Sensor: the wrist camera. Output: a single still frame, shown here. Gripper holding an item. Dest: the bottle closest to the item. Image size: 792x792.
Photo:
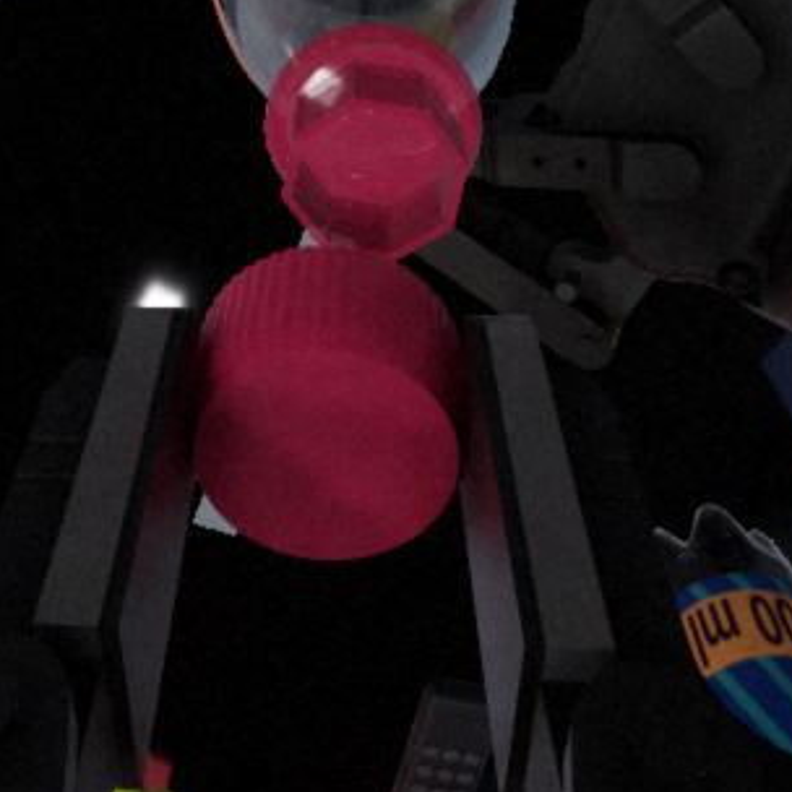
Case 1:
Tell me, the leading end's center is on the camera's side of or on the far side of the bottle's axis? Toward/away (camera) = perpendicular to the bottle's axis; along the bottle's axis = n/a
Far side
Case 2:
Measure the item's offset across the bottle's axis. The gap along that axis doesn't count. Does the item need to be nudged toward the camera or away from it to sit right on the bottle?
Toward it
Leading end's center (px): [328, 356]
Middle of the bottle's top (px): [374, 182]
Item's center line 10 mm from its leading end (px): [326, 417]
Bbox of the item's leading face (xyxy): [199, 244, 459, 458]
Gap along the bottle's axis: 21.0 mm
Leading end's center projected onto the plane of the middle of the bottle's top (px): [332, 255]
